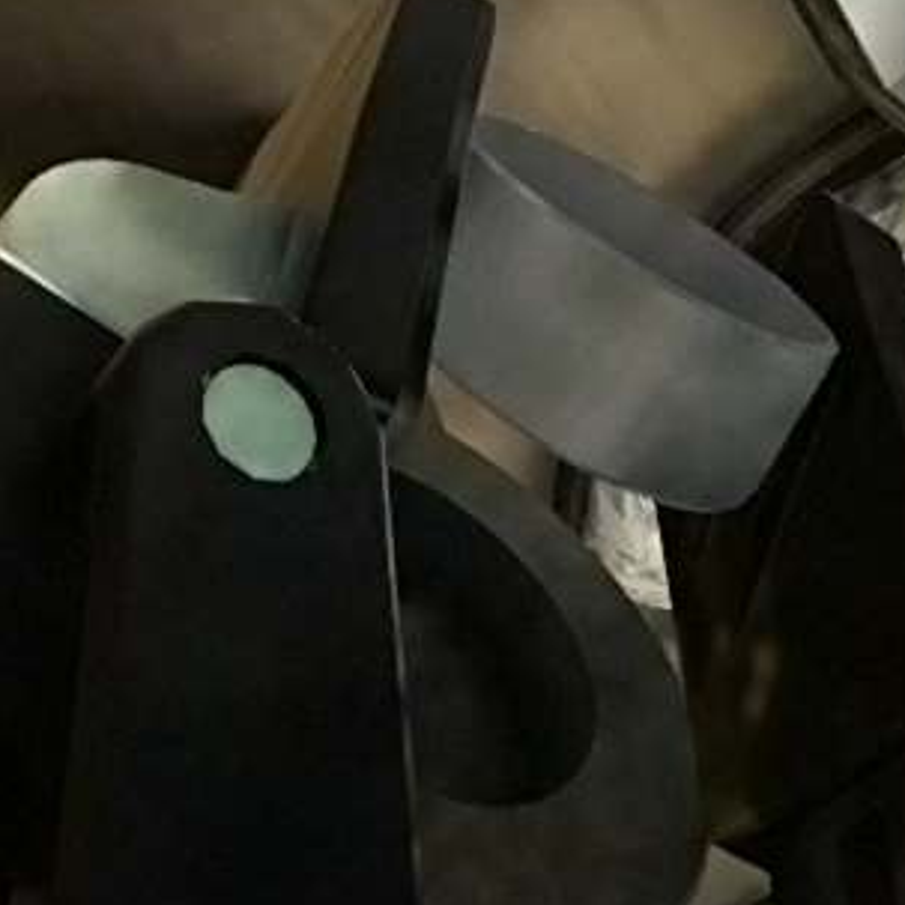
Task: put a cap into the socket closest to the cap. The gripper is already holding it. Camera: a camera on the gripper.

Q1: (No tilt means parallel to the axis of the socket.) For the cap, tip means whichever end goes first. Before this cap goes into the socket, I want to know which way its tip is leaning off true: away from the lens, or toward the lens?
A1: Toward the lens
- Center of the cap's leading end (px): (554, 378)
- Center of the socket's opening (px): (408, 607)
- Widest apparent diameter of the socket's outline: 454 px
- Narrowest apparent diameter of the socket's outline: 262 px
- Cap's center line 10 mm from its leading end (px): (633, 243)
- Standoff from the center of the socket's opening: 18.6 mm
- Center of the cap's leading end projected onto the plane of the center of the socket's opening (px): (408, 604)
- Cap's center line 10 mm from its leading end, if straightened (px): (637, 251)
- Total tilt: 7°
